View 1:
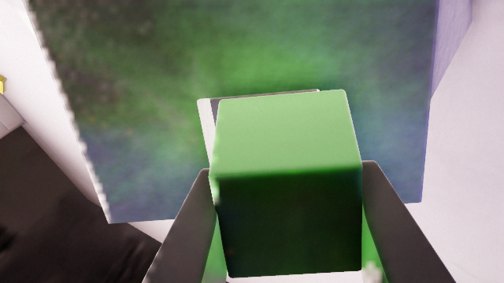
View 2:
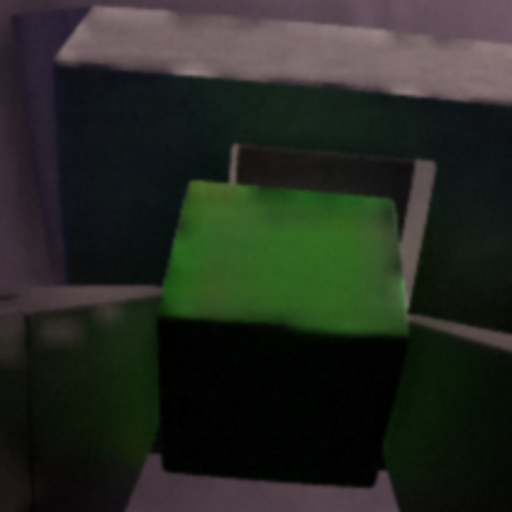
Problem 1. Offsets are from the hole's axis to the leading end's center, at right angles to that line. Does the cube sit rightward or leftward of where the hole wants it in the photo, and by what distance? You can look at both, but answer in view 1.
Rightward, 5 mm
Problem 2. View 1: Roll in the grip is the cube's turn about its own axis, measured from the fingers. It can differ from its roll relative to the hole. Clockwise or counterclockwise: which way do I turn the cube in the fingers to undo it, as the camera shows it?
clockwise
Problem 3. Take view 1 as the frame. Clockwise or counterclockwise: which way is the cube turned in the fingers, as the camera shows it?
counterclockwise
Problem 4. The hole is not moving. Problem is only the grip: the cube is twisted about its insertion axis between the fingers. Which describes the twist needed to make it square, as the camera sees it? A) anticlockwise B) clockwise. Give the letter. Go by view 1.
B
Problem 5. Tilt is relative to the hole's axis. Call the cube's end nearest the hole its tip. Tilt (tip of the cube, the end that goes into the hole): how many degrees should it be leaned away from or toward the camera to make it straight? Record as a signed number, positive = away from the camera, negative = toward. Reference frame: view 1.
-2°
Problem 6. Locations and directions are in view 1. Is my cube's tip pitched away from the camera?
Yes.
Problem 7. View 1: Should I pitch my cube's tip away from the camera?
No.
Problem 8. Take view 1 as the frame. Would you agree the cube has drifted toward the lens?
Yes
